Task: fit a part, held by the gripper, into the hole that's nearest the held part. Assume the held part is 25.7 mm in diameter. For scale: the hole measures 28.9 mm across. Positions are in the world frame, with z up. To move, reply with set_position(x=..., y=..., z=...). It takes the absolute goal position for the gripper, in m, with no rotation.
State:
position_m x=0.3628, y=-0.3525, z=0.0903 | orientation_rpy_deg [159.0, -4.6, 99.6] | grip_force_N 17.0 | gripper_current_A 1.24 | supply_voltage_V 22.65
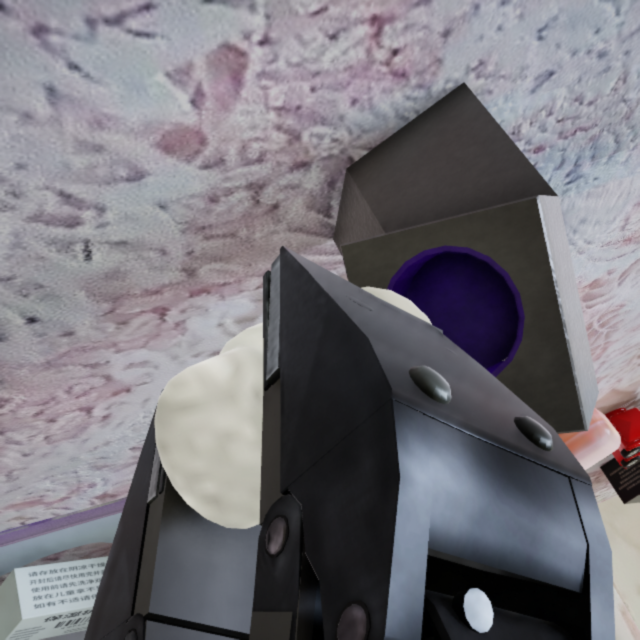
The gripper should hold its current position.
set_position(x=0.3628, y=-0.3525, z=0.0903)
